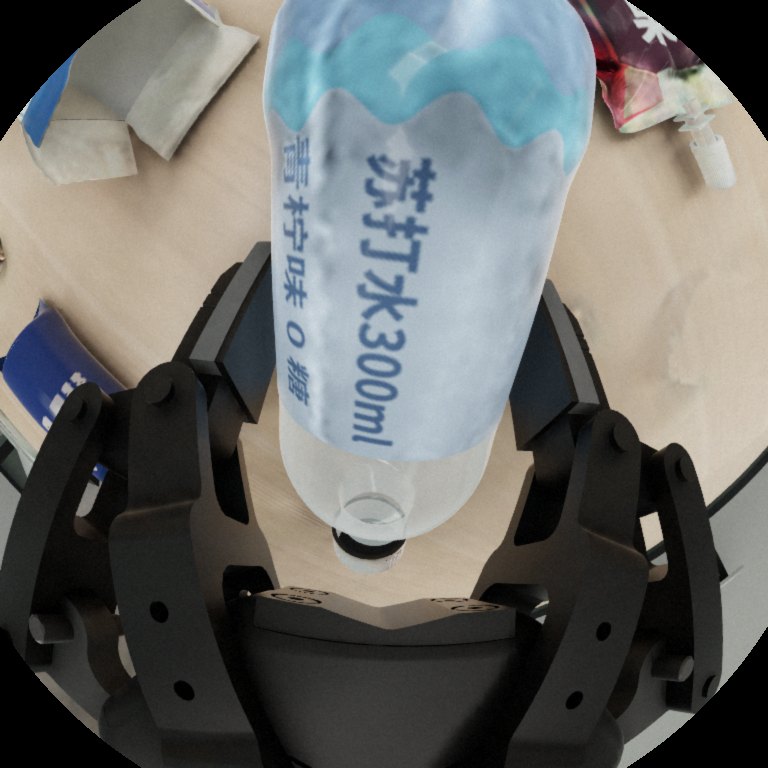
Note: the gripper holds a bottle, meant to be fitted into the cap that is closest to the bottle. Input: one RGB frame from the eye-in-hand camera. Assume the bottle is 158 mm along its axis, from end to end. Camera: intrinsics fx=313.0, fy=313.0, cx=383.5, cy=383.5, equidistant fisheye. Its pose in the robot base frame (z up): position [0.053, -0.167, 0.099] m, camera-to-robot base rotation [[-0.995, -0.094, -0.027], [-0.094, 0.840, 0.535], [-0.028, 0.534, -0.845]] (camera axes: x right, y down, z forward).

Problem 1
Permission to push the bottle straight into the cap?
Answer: No. Swing the bottle's back end 2° to the left and 3° further from the camera, pivoting on its leading end. Move the bottle 1 mm to the left and 2 mm nearer to the camera. Then slide it straight in.
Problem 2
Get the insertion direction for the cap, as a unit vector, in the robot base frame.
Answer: [-0.04, 1.00, 0.00]
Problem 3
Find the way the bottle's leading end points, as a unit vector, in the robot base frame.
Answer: [0.00, 1.00, -0.05]
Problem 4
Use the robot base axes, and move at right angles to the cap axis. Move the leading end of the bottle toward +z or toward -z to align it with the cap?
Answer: +z
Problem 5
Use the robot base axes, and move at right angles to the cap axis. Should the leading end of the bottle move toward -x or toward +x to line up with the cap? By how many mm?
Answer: +x, 1 mm
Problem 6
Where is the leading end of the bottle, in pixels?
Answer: x=373, y=517
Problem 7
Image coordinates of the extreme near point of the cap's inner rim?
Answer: x=368, y=555
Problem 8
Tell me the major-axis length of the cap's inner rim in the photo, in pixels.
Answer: 67 px
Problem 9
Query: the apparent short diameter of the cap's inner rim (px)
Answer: 55 px
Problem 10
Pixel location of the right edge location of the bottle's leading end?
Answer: x=405, y=519
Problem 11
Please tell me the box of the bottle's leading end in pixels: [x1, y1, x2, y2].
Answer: [341, 492, 405, 545]
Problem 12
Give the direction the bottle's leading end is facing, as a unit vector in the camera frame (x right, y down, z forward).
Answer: [-0.09, 0.81, 0.58]
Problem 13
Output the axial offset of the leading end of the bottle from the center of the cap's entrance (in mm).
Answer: 3 mm
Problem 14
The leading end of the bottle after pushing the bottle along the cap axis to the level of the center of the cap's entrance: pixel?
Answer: x=373, y=521
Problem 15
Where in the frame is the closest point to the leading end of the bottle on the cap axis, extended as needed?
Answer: x=370, y=521
